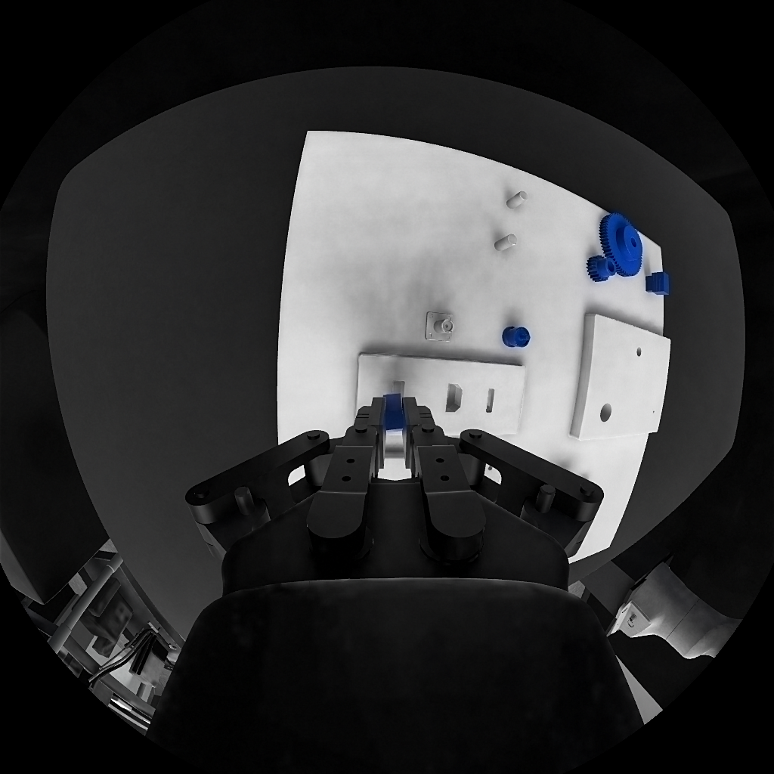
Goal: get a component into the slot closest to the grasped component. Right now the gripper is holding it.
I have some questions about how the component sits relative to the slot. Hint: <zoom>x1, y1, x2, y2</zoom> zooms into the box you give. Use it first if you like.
<zoom>340, 360, 440, 460</zoom>
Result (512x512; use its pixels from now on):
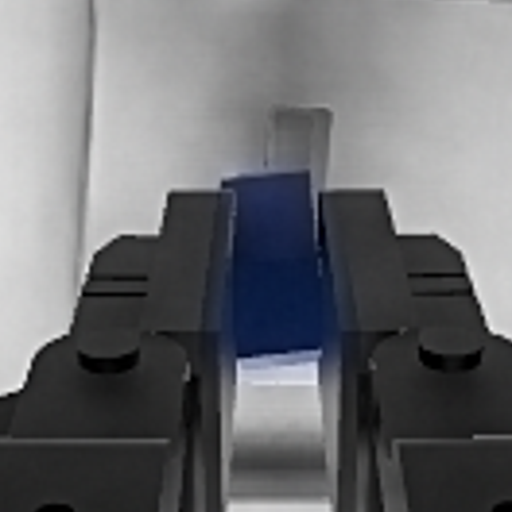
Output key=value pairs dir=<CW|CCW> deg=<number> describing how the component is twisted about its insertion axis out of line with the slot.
dir=CCW deg=11
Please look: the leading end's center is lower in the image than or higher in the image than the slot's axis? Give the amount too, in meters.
Lower, 0.0057 m
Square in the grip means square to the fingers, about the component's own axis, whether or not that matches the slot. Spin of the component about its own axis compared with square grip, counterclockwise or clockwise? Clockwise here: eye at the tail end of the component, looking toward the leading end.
Counterclockwise
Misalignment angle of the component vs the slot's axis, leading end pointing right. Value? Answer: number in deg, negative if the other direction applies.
10
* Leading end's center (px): (276, 248)
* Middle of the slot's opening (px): (295, 187)
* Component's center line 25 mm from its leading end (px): (276, 305)
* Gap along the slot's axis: 0.0072 m
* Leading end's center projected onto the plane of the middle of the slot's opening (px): (265, 234)
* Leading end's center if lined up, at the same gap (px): (307, 199)
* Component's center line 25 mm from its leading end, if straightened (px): (320, 308)
